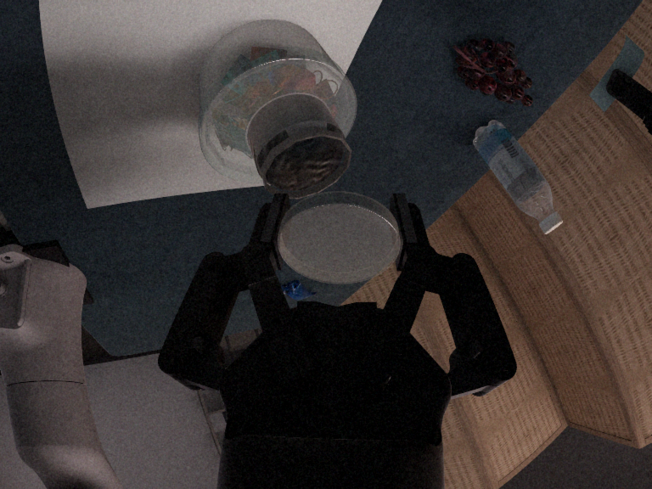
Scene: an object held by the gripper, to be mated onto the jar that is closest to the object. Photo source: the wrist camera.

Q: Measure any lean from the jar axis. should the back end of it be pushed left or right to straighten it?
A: right
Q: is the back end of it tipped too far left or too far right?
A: left
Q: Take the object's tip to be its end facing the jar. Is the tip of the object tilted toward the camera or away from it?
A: away
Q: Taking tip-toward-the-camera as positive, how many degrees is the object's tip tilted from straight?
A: -22 degrees
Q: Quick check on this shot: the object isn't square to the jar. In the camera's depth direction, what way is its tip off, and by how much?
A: Away from the camera, 22°
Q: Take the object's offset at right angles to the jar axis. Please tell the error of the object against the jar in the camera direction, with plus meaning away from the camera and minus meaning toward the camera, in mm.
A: +2.2 mm
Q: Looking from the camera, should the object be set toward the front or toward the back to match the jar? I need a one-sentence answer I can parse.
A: It should be set toward the front.
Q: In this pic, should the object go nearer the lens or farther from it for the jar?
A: Nearer
